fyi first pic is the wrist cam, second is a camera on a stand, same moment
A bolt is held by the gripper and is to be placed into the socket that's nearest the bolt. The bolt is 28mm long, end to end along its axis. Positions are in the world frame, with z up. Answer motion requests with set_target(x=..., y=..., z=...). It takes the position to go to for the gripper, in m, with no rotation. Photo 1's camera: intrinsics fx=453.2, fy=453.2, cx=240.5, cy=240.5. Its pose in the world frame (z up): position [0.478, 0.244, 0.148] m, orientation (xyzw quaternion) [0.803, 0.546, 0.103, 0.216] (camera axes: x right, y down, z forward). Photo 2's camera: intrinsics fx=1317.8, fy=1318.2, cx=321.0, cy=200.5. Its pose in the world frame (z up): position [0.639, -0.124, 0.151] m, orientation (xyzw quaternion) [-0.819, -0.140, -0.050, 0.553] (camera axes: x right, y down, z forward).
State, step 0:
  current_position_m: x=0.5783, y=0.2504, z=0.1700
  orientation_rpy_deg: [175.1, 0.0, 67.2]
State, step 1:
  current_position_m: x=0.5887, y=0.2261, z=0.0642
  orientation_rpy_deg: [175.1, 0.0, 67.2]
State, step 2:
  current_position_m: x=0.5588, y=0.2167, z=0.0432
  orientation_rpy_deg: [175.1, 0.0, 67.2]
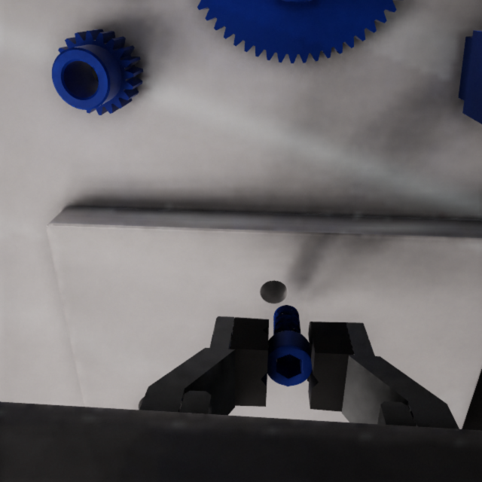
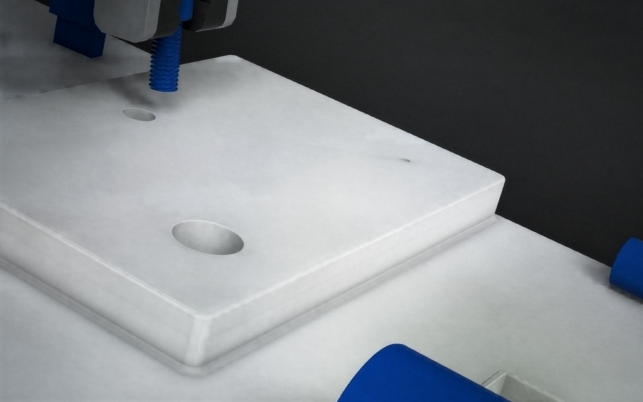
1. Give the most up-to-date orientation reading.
[175.1, 0.0, 67.2]
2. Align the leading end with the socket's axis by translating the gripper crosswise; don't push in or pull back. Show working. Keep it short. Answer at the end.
Now at x=0.5588, y=0.2167, z=0.0432
Move by x=-0.0045, y=-0.0026, z=0.0000
x: 0.5588 - 0.0045 = 0.5543
y: 0.2167 - 0.0026 = 0.2141
z: 0.0432 + 0.0000 = 0.0432
Answer: set_target(x=0.5543, y=0.2141, z=0.0432)
